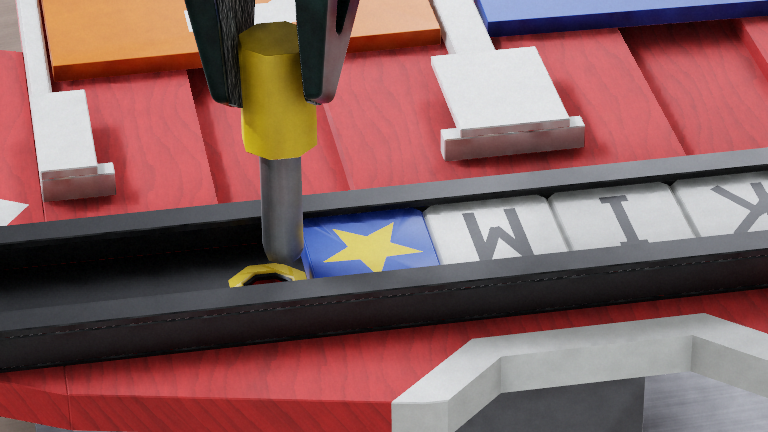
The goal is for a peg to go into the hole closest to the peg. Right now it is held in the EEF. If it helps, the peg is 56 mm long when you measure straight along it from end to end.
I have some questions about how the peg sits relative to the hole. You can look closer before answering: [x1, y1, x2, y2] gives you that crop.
[170, 90, 410, 330]
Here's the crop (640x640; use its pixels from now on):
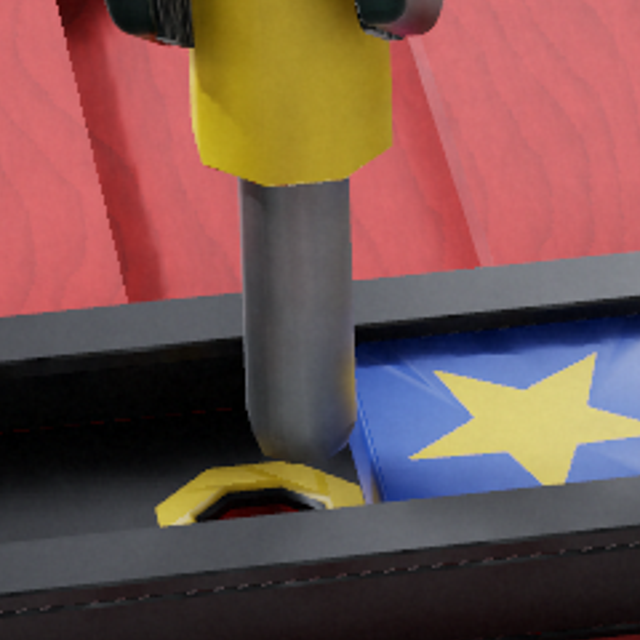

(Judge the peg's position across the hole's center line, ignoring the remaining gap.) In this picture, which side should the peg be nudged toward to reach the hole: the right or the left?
It should be nudged toward the left.

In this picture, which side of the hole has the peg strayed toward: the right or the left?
It has strayed toward the right.

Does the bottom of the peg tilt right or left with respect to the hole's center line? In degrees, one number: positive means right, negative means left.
-0.2

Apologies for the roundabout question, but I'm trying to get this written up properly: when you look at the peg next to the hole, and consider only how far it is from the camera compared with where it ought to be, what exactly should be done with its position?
Move it farther from the camera

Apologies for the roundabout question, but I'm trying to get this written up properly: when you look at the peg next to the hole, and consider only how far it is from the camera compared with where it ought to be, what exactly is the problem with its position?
It's too close to the camera

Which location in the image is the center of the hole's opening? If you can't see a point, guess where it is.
(263,520)

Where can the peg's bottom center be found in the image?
(302,443)

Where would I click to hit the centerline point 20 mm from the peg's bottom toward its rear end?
(295,242)

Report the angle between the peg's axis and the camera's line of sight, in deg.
58.3

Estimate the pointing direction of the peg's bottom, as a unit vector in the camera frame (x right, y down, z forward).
[0.01, 0.86, 0.51]

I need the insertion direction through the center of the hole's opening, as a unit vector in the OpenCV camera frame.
[0.01, 0.85, 0.53]

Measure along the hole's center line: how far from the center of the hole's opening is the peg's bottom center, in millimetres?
9.7 mm

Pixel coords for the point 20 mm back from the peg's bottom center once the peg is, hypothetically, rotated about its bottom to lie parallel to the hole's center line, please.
(295,244)

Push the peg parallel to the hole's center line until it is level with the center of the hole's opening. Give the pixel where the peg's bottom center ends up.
(306,537)
